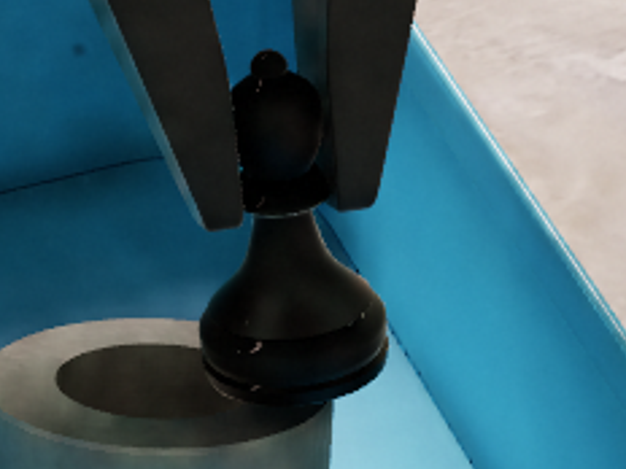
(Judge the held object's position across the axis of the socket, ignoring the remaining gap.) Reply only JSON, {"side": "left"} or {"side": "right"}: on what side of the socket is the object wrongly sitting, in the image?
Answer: {"side": "right"}
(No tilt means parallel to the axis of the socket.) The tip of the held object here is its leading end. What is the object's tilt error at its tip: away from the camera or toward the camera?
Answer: The tip is off by 6° away from the camera.
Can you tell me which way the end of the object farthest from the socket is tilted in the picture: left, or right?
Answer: Left
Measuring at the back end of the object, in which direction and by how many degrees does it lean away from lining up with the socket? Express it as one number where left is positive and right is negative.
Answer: +8°
